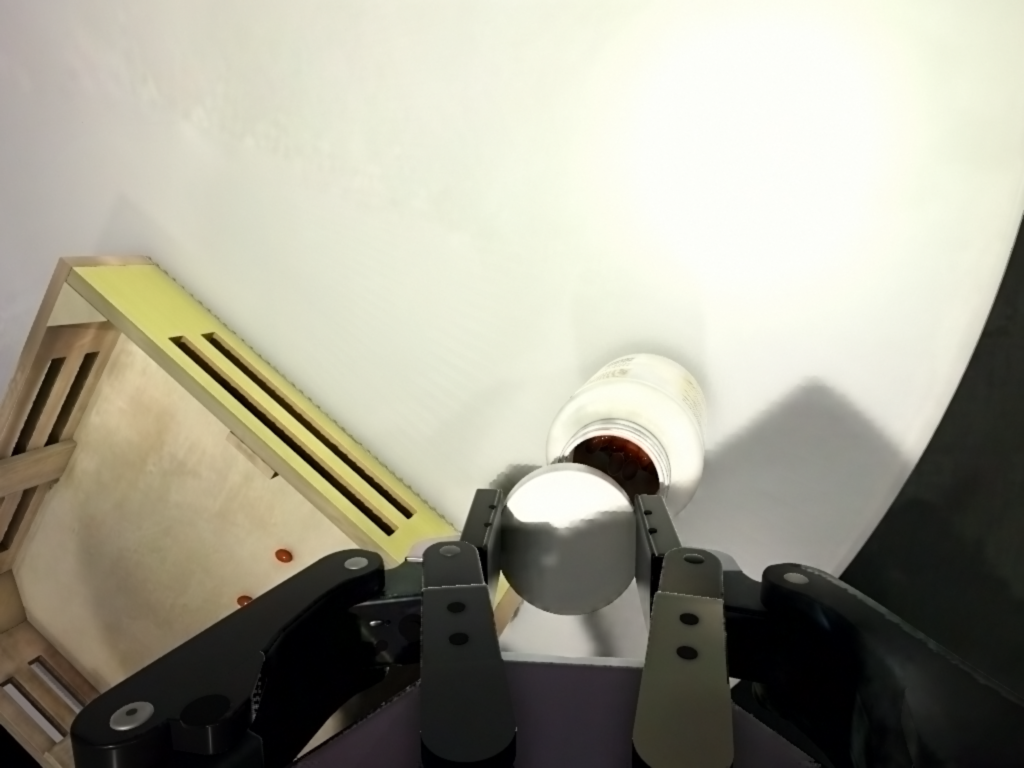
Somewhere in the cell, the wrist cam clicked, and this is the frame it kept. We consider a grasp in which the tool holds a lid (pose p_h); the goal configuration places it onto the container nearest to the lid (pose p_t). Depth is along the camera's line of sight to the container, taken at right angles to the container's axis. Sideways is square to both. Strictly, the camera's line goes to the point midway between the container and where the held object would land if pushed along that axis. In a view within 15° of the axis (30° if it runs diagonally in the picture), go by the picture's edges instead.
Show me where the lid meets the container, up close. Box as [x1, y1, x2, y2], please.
[460, 400, 720, 660]
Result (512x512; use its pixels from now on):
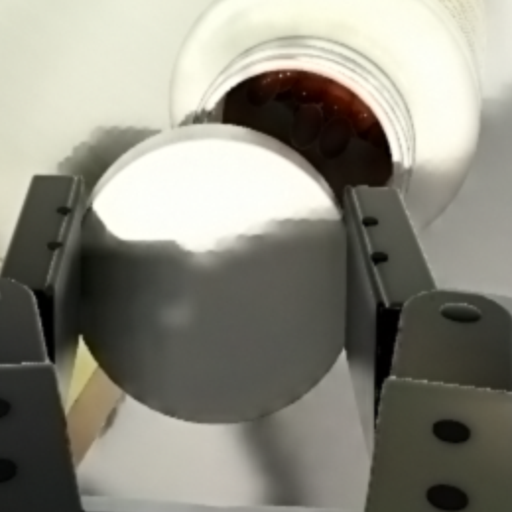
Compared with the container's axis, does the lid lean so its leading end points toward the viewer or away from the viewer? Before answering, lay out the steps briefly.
Leading end at [212, 260]
10 mm back along its center line: [212, 280]
If it were straight, that would be at [195, 291]
The difference has a component of 16.4 px toward the viewer
At about 6.51 px/mm, that's 16.4 / 6.51 = 2.5 mm
Its tail end leans asin(2.5 / 10) = 14° that way, so its leading end points away from the viewer
Final answer: away
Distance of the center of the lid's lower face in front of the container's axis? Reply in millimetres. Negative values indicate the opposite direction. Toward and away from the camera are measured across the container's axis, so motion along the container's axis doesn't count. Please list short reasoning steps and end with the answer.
Leading end at [212, 260], container at [294, 161]
Gap along the axis ≈ 28.9 mm
Pushed straight on, it lands at [252, 188]
Its miss has a component of 43.2 px away from the viewer
Scale that way ≈ 5.62 px/mm
Offset = 43.2 / 5.62 = 7.7 mm
Final answer: -7.7
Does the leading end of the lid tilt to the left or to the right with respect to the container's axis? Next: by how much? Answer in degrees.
8° left
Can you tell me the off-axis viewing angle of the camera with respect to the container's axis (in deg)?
22
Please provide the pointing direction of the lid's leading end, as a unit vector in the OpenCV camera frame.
[0.08, -0.04, 1.00]
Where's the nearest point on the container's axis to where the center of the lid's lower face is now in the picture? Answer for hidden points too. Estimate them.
[259, 231]
